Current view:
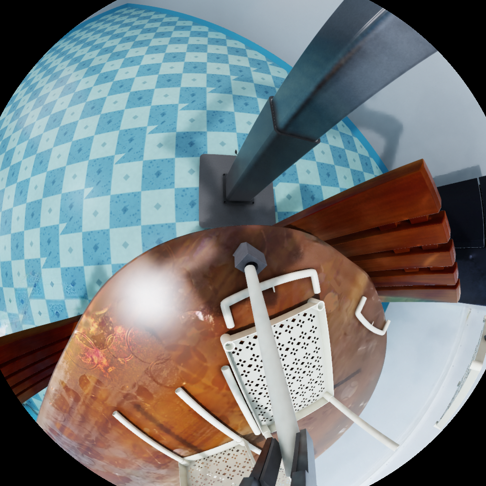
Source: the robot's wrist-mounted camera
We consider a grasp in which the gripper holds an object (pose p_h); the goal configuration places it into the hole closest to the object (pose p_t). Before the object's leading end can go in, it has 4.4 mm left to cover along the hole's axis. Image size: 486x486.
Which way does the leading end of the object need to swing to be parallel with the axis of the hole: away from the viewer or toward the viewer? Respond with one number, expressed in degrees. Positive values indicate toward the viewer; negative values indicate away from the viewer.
1
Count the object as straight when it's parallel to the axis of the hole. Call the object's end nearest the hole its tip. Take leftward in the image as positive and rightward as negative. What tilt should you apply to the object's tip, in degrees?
-3°
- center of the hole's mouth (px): (251, 267)
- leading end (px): (249, 269)
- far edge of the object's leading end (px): (250, 273)
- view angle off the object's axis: 36°
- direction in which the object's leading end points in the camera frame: [-0.10, -0.46, 0.88]
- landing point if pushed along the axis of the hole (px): (249, 267)
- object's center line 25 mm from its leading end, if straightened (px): (251, 280)
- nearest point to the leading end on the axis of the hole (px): (251, 268)
